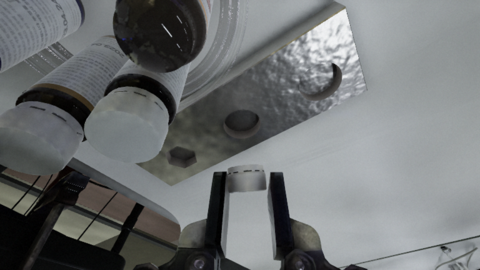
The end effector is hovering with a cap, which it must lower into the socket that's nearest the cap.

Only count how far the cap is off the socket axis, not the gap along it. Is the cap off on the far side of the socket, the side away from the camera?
Yes
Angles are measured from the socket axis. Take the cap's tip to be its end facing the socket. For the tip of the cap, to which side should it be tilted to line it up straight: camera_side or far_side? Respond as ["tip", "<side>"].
["tip", "far_side"]
